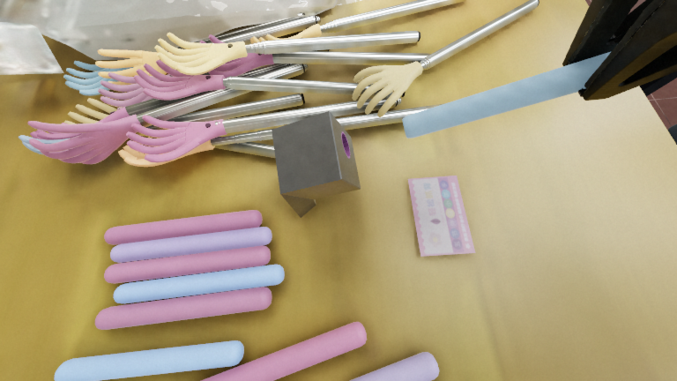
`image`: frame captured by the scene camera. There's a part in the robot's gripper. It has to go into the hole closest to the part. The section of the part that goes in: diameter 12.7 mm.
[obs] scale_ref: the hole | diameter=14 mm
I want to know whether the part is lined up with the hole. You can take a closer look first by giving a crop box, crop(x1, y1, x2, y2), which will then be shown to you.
crop(280, 50, 510, 280)
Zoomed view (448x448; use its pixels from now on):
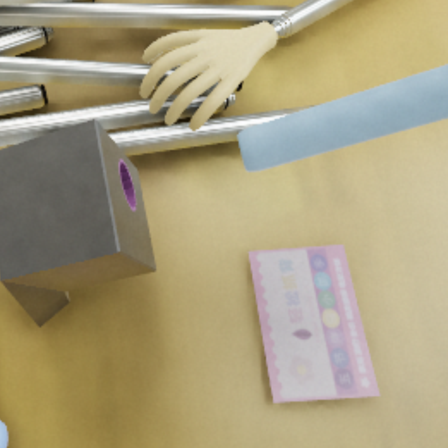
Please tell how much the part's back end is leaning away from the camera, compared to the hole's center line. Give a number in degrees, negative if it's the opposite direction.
-3
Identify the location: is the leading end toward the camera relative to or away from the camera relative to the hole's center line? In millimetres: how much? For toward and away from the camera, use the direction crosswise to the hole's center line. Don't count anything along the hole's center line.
Hard to tell from this view: somewhere between 1.0 mm toward and 11.0 mm away. A closer look or another angle would help.
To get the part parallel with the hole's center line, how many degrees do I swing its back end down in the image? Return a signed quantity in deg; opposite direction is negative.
1
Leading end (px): (241, 153)
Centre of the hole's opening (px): (127, 185)
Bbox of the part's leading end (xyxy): [236, 132, 246, 173]
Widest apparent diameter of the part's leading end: 42 px
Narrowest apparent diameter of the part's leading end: 1 px
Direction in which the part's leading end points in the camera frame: [-0.92, 0.21, 0.33]
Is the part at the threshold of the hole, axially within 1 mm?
No
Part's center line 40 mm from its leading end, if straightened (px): (395, 110)
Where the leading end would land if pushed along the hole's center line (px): (129, 184)
